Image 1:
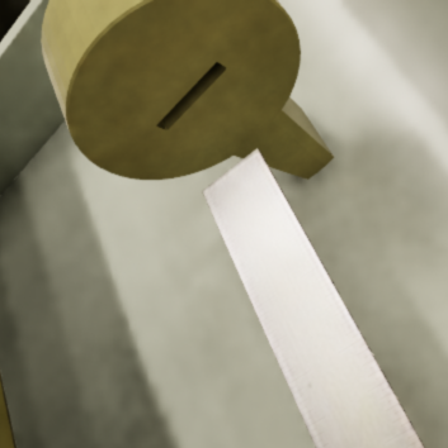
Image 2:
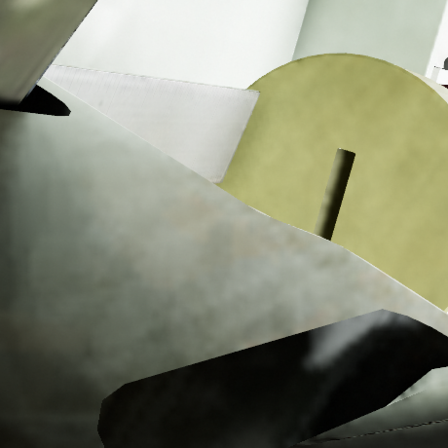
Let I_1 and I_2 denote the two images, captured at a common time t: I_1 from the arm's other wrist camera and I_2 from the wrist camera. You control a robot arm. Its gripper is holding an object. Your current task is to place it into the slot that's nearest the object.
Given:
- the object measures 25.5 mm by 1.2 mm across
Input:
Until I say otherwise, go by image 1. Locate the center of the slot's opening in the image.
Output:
(190, 97)
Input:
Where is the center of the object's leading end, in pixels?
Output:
(230, 170)
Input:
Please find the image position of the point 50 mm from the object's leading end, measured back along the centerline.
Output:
(287, 284)
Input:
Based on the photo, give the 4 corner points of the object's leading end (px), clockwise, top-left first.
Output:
(201, 190), (257, 147), (259, 148), (203, 192)
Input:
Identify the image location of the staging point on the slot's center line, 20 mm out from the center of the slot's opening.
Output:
(214, 140)
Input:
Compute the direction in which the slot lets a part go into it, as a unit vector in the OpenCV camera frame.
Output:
[-0.39, -0.78, 0.49]
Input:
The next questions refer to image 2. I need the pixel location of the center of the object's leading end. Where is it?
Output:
(239, 137)
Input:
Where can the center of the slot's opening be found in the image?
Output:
(331, 204)
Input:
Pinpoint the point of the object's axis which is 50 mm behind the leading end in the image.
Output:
(156, 137)
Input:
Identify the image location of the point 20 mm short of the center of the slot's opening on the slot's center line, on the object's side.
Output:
(304, 207)
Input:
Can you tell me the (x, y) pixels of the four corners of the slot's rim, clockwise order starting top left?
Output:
(337, 147), (356, 153), (324, 262), (306, 255)
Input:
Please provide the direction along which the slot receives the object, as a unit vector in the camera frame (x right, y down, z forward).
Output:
[0.41, 0.03, 0.91]
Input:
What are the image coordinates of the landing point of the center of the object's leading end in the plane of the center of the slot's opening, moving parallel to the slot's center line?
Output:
(260, 138)
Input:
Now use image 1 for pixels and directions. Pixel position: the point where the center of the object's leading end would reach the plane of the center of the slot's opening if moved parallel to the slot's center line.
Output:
(215, 142)
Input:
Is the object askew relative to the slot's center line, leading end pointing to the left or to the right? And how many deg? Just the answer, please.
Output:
Right, 1°
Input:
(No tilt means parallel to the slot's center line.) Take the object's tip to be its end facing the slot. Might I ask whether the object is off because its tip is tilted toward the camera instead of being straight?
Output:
No
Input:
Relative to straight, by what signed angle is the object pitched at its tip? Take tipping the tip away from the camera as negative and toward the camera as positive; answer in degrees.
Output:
-5°
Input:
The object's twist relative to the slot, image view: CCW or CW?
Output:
CW
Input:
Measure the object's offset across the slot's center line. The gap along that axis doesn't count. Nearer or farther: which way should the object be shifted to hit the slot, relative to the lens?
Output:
Nearer
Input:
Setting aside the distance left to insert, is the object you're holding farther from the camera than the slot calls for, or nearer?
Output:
Farther
